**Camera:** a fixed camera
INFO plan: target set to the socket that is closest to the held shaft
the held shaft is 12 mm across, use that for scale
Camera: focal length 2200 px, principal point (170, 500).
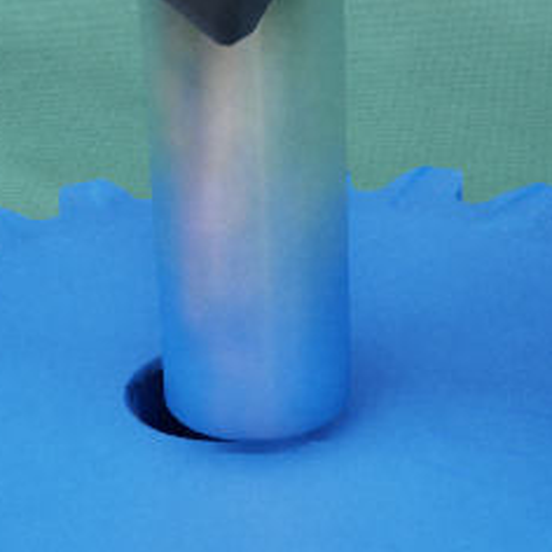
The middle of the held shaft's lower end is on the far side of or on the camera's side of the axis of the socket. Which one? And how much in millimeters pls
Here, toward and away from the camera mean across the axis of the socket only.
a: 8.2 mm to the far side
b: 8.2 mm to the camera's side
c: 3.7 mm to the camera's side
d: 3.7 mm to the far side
c

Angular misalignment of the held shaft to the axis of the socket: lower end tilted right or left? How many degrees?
1.0° left

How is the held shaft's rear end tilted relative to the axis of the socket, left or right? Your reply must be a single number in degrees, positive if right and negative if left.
1.0

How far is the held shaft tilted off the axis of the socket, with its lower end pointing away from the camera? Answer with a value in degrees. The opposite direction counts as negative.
0.7

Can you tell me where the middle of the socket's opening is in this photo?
(234, 387)

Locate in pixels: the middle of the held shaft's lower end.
(258, 399)

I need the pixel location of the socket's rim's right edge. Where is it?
(337, 380)

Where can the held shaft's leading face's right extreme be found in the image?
(351, 394)

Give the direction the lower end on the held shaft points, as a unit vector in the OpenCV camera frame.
[0.06, 0.86, 0.52]

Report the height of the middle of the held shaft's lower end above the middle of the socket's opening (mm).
0.9

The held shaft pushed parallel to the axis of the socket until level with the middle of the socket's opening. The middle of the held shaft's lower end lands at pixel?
(259, 412)
